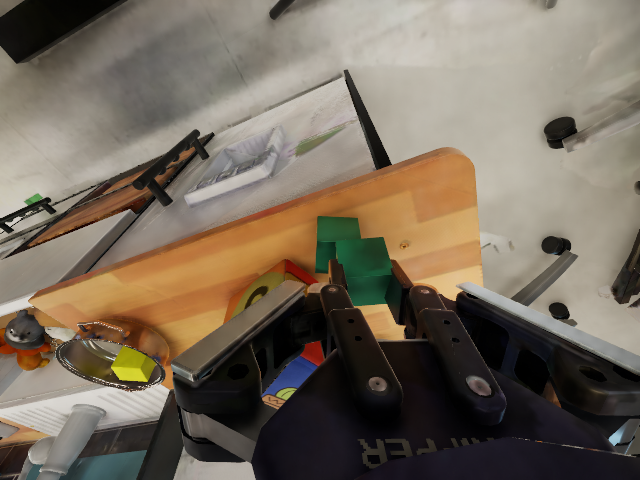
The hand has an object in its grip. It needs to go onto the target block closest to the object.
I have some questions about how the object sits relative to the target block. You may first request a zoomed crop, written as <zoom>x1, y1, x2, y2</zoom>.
<zoom>280, 200, 430, 350</zoom>
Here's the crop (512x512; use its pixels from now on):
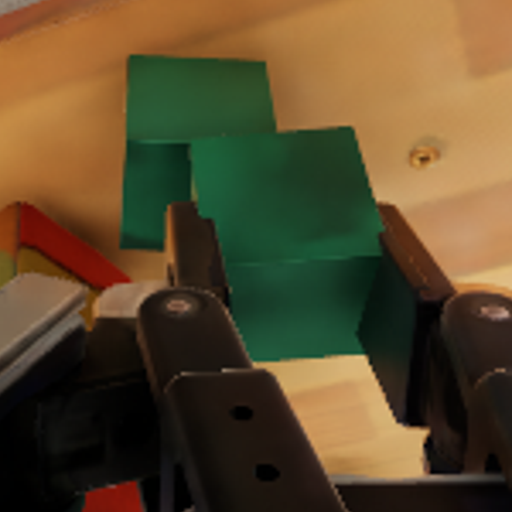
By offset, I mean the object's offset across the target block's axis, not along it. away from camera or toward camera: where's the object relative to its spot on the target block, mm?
toward camera, 5 mm
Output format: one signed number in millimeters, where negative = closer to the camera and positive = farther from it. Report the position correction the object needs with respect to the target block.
5
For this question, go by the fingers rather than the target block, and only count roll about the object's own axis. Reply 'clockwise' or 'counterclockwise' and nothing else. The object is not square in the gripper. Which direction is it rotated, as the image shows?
counterclockwise
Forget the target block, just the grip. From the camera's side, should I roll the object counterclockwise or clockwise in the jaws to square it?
clockwise
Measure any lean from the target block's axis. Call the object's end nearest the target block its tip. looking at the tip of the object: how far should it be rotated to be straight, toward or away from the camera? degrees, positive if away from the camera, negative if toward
+7°
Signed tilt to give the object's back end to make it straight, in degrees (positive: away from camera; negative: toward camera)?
-7°
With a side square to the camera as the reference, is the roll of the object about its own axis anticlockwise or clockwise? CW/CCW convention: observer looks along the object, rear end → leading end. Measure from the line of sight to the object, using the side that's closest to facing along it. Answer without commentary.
clockwise
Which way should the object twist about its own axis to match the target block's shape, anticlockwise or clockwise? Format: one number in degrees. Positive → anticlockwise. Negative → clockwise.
-7
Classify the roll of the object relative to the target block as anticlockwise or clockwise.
anticlockwise
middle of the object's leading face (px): (269, 185)
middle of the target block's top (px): (196, 201)
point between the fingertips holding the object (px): (278, 245)
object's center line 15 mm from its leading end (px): (281, 248)
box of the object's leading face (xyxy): [189, 123, 353, 240]
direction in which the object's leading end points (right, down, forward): [-0.04, -0.71, 0.71]
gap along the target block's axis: 0.3 cm
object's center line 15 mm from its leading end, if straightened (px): (277, 241)
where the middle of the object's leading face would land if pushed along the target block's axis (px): (267, 174)
